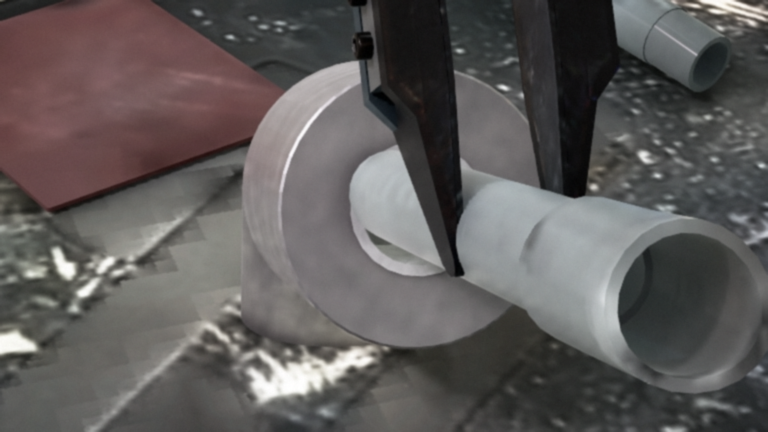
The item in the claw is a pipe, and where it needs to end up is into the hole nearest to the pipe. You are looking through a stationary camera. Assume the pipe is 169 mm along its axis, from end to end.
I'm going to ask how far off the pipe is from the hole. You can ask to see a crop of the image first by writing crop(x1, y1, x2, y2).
crop(230, 80, 530, 380)
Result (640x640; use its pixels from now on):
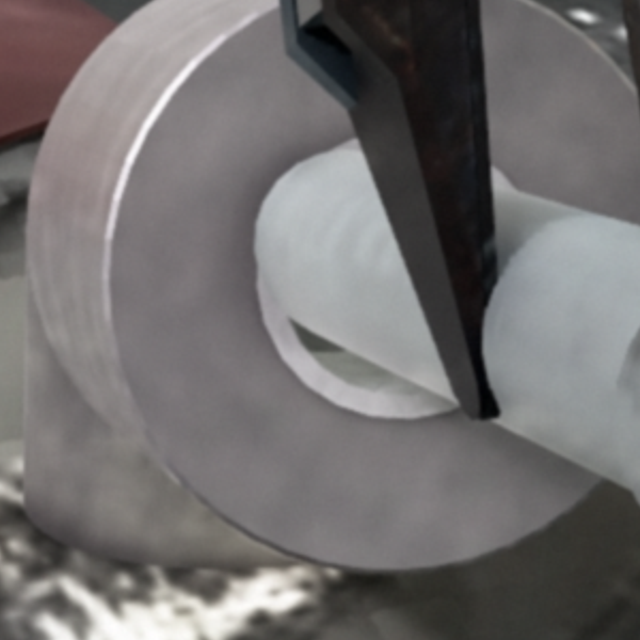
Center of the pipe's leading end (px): (351, 243)
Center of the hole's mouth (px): (403, 275)
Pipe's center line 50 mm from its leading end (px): (482, 293)
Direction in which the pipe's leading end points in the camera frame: [-0.24, -0.10, 0.96]
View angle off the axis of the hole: 15°
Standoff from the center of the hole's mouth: 2.2 mm
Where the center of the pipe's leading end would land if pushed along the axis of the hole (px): (346, 241)
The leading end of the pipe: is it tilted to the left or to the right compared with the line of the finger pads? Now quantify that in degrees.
0°
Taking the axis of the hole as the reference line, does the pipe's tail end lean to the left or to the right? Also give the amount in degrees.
Right, 1°
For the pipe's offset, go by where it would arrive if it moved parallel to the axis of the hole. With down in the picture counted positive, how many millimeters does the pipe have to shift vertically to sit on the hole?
3.8 mm
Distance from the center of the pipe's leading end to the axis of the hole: 7.3 mm
